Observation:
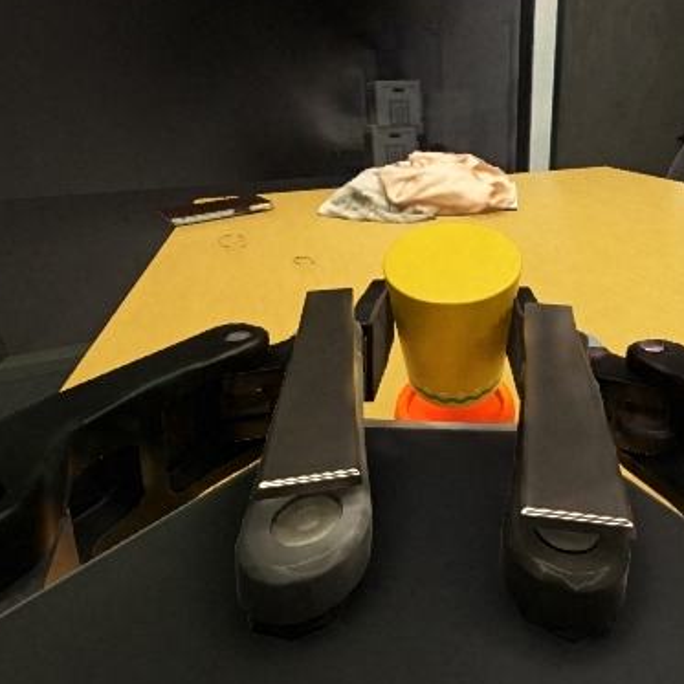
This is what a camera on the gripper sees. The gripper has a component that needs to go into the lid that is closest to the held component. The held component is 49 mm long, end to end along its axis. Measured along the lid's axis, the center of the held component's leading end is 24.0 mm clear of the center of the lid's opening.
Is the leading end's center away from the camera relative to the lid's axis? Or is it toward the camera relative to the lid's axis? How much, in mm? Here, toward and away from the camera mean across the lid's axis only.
toward, 13.2 mm
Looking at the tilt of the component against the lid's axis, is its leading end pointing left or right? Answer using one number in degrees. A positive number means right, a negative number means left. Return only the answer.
0
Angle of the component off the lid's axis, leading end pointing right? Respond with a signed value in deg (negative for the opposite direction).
0
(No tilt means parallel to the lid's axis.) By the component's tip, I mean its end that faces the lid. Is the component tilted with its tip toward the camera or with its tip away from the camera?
It's tilted 14° with its tip away from the camera.
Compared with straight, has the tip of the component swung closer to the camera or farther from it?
farther
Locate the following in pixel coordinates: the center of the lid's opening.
(455, 400)
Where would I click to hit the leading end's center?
(455, 368)
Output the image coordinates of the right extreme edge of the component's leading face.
(503, 367)
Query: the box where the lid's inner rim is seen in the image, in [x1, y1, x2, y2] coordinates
[408, 371, 503, 435]
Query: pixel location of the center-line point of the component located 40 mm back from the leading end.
(453, 281)
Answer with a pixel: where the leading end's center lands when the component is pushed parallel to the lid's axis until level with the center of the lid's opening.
(456, 423)
